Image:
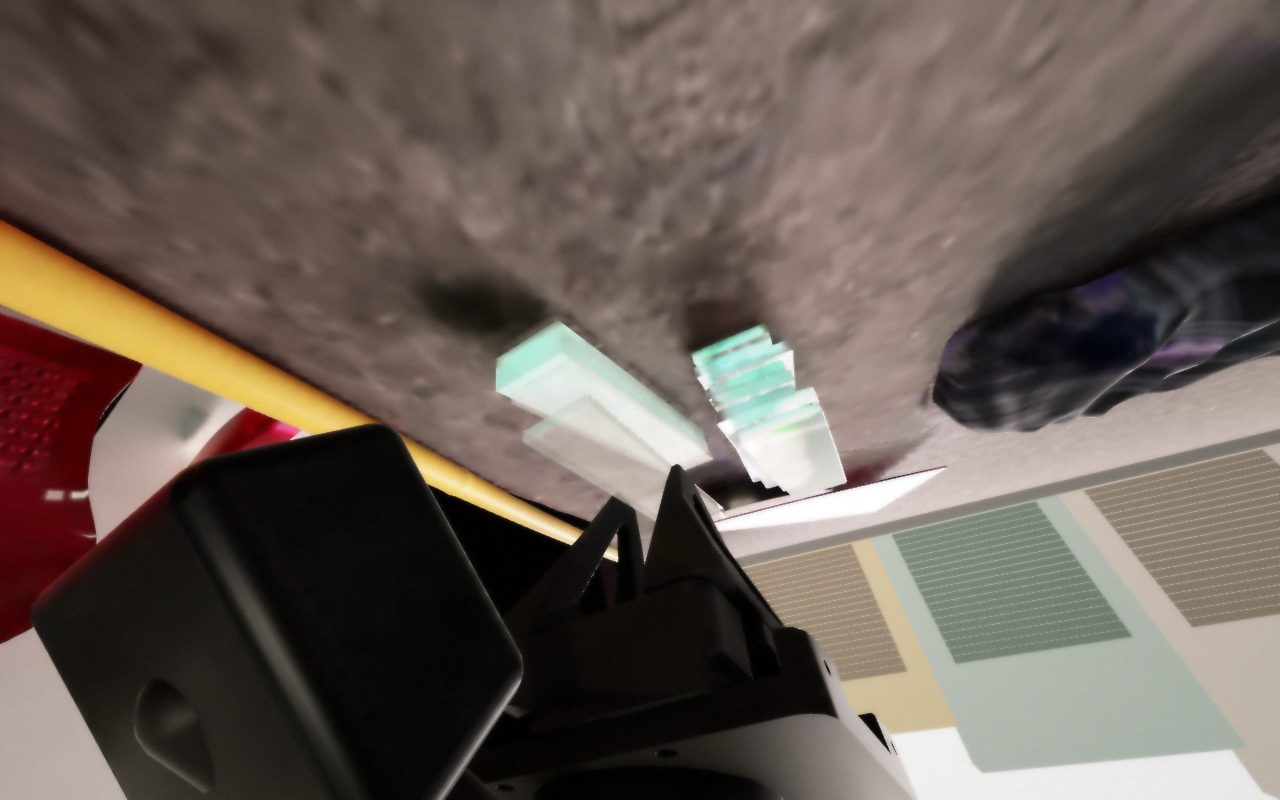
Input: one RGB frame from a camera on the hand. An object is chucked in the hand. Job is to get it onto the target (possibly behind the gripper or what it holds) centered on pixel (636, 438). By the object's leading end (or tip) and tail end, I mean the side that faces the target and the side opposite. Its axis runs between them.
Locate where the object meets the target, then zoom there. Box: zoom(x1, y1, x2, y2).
zoom(390, 240, 710, 560)
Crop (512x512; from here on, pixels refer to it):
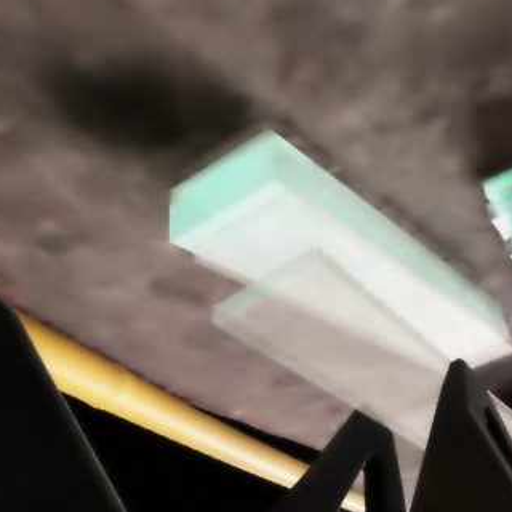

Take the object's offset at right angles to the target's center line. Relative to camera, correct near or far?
Near

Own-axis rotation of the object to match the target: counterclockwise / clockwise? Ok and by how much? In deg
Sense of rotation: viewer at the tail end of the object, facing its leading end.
1° counterclockwise

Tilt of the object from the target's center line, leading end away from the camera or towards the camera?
away

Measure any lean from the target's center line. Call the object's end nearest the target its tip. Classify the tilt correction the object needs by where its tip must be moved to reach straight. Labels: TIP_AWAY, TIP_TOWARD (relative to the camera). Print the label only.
TIP_TOWARD

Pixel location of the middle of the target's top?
[394, 317]

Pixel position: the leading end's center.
[406, 380]

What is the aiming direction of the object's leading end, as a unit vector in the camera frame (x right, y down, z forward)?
[-0.15, -0.72, 0.68]

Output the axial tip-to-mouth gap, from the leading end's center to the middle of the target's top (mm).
15.5

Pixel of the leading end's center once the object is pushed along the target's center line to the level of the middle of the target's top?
[396, 329]
